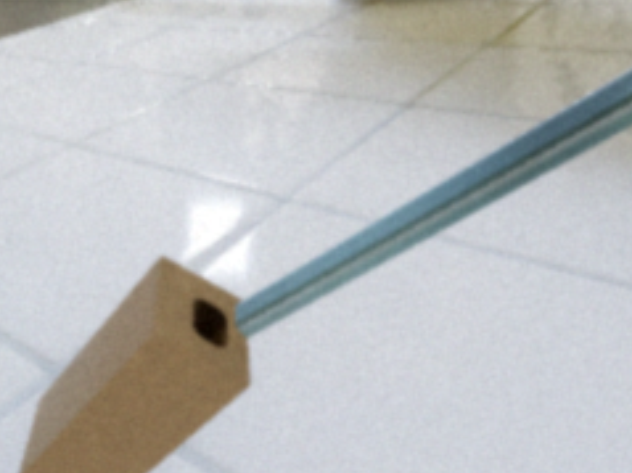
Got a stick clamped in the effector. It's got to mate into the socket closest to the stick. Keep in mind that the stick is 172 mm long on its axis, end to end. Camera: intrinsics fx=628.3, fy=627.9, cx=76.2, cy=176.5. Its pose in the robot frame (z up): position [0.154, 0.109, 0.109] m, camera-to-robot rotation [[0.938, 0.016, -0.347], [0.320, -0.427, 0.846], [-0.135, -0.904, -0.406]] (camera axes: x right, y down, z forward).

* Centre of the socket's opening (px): (210, 322)
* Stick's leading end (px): (242, 320)
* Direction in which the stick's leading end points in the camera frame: [-0.63, 0.57, 0.53]
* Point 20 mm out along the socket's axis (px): (317, 215)
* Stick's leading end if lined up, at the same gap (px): (231, 301)
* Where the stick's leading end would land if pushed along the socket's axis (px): (220, 342)
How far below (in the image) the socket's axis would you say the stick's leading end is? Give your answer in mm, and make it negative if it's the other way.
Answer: 2.5
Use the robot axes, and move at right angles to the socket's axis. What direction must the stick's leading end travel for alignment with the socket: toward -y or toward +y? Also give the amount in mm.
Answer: 2.1 mm +y
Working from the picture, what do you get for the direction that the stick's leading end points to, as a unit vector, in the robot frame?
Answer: [-0.77, 0.01, -0.64]
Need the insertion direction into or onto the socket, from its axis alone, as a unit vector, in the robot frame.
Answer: [-0.61, 0.00, -0.79]
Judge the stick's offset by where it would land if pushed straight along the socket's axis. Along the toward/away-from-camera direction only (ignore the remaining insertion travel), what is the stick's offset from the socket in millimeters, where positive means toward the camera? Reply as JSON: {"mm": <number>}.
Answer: {"mm": 1.3}
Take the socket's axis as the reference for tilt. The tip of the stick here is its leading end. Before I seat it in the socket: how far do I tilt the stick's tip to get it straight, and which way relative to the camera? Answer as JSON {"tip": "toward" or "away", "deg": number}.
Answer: {"tip": "away", "deg": 4}
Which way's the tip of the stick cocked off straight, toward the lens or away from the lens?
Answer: Toward
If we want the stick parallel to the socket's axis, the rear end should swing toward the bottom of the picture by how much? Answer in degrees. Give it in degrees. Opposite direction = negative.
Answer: -12
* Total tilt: 12°
